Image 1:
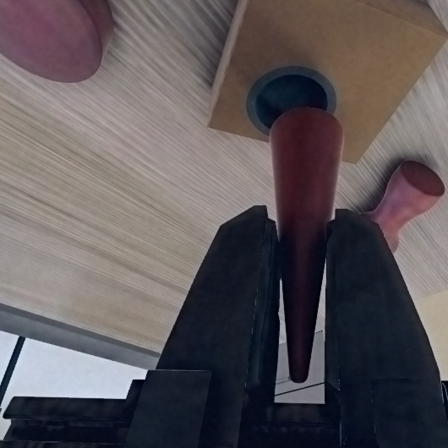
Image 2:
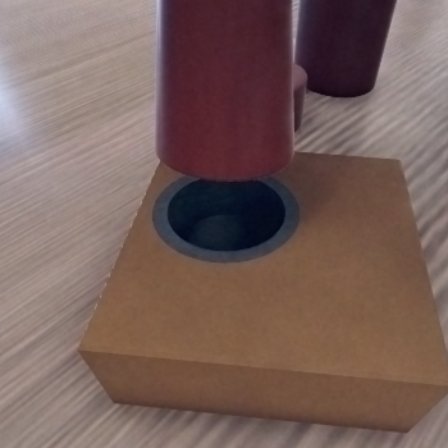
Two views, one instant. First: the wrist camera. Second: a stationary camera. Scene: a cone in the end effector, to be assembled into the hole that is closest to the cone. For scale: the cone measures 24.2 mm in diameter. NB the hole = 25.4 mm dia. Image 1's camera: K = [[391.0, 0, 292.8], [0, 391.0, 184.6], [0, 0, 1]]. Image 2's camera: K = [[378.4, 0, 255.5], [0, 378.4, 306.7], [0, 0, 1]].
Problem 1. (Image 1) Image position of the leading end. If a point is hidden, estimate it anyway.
(306, 137)
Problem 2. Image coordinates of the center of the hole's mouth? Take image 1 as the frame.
(291, 106)
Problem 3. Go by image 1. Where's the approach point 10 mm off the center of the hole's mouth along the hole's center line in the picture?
(293, 124)
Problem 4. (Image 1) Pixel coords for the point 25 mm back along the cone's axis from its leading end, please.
(305, 193)
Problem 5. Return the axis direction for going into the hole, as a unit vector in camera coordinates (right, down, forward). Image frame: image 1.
[-0.08, -0.75, 0.66]
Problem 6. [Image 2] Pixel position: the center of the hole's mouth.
(226, 209)
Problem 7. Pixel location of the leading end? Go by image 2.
(225, 149)
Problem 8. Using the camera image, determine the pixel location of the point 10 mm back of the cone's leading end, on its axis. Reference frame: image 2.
(225, 86)
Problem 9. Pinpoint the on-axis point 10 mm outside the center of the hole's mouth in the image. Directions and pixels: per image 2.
(224, 168)
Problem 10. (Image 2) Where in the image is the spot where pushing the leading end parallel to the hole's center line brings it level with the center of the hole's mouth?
(228, 221)
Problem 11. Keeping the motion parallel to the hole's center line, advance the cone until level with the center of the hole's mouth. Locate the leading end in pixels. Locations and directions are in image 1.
(302, 107)
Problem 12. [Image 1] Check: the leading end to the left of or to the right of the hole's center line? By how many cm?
0.36 cm right
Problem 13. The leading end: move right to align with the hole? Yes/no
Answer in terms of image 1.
No
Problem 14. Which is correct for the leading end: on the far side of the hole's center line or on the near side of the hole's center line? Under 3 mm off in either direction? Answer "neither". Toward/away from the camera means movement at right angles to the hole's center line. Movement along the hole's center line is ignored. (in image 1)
neither
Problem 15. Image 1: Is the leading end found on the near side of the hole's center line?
No
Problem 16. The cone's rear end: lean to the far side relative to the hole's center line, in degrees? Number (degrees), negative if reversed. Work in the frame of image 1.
-5
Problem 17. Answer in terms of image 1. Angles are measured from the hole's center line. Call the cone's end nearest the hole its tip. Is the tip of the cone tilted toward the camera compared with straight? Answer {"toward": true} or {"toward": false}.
{"toward": false}
